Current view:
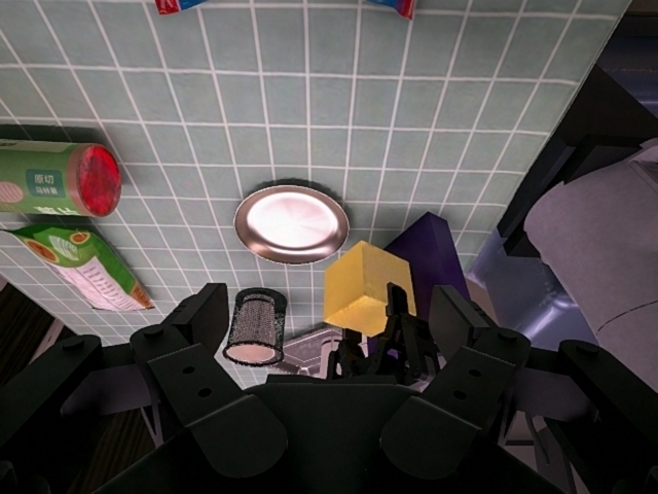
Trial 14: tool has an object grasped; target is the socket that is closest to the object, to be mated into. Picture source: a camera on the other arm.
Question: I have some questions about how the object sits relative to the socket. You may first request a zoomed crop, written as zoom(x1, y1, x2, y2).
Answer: zoom(310, 240, 460, 390)
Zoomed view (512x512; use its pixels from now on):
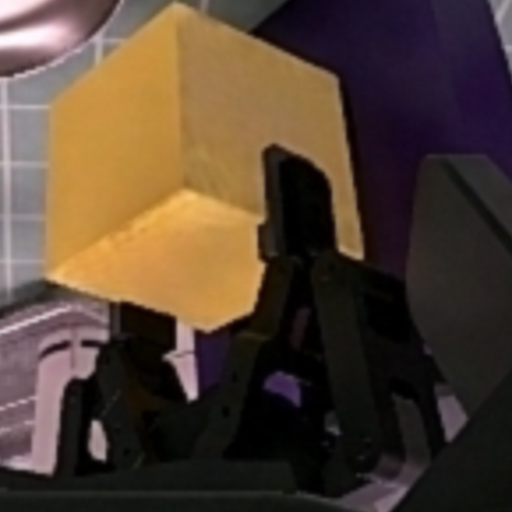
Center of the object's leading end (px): (273, 205)
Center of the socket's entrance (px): (288, 215)
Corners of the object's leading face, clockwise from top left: (198, 163), (338, 75), (366, 258), (208, 333)
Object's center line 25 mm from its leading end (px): (217, 182)
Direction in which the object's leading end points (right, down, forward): [0.81, 0.37, 0.45]
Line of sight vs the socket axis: 52.5°
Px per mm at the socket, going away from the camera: 1.8
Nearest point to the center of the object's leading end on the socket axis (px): (267, 208)
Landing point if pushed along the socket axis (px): (294, 212)
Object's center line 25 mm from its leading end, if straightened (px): (214, 185)
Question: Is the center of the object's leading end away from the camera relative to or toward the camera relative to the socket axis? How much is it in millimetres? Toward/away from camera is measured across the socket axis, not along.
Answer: Toward, 2.8 mm
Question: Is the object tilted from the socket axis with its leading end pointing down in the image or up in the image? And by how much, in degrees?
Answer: Down, 2.7°
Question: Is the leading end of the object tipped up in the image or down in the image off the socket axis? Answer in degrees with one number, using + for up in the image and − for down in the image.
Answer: -2.7
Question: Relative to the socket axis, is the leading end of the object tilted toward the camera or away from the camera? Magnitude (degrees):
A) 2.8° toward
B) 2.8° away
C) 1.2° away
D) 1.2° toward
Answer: B
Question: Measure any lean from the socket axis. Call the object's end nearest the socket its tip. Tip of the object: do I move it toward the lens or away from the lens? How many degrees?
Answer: Toward the lens, 2.8°
